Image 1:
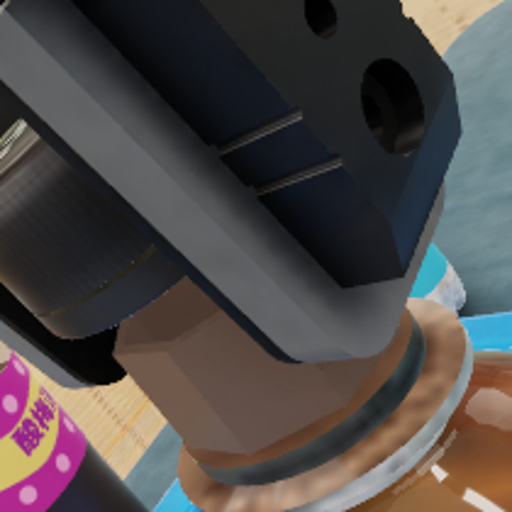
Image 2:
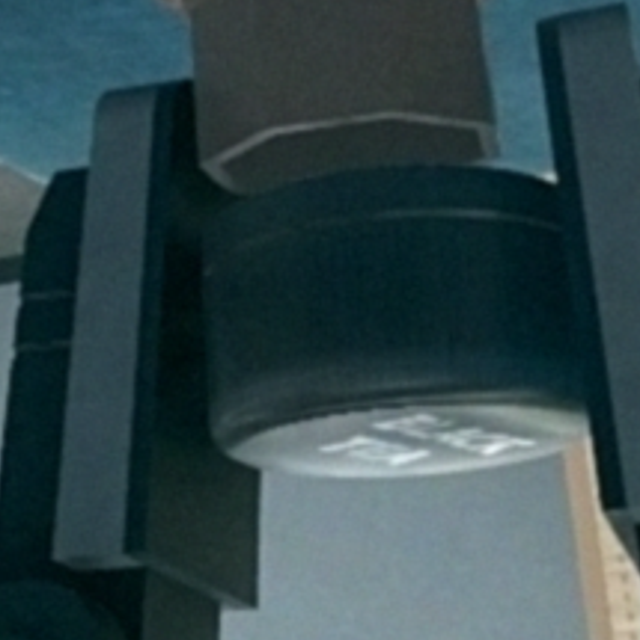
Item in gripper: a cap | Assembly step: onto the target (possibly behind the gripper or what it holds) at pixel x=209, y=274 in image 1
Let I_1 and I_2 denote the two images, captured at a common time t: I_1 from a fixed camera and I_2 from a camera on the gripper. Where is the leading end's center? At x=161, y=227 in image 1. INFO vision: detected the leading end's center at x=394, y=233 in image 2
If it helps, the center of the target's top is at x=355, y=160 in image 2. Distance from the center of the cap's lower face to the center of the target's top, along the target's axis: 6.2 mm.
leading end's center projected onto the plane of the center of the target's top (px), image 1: x=197, y=274

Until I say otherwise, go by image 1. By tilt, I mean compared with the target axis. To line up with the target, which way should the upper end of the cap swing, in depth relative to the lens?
Away from the lens

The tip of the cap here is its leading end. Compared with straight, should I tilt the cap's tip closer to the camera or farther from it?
Closer to the camera.
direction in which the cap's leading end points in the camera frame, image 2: [-0.05, -0.90, 0.44]

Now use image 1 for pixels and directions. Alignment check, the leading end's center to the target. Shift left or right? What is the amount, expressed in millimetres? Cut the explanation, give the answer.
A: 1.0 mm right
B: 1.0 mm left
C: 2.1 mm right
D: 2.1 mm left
A
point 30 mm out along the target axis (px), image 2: x=395, y=555
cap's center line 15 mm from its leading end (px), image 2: x=409, y=426

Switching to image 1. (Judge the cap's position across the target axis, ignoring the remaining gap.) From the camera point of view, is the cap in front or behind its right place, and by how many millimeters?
Behind, 2.3 mm

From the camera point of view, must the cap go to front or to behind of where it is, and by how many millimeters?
To front, 2.3 mm
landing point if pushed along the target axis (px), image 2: x=386, y=157
